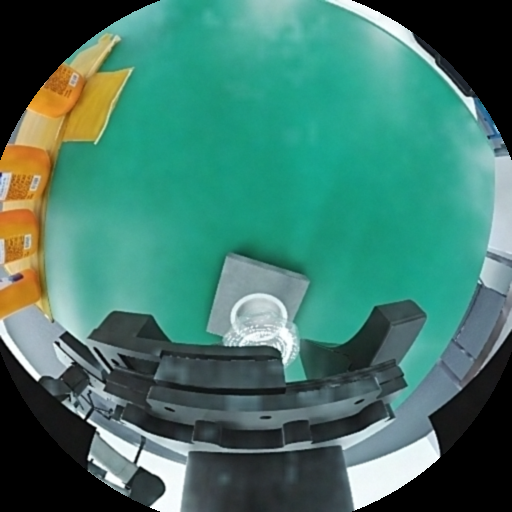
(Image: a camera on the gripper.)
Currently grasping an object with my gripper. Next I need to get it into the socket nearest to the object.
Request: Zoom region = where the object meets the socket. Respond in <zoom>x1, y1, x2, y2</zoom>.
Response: <zoom>200, 280, 300, 380</zoom>
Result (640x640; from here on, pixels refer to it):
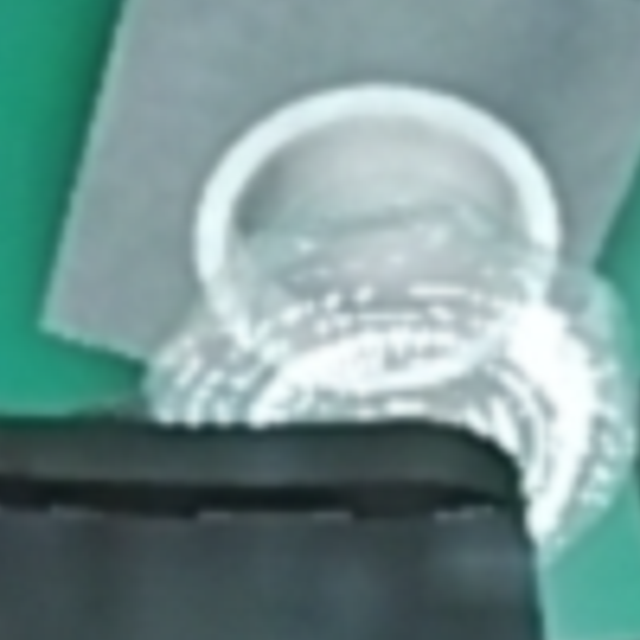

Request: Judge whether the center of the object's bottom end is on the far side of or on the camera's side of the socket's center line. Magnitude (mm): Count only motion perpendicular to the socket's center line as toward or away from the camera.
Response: 2 mm to the far side
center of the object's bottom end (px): [387, 283]
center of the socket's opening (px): [377, 250]
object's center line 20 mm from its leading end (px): [393, 357]
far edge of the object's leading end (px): [394, 386]
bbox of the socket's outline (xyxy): [224, 114, 529, 371]
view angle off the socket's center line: 31°
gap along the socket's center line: 6 mm
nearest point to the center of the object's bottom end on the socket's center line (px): [379, 271]
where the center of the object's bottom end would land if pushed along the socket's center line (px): [386, 261]
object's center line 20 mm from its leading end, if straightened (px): [393, 357]
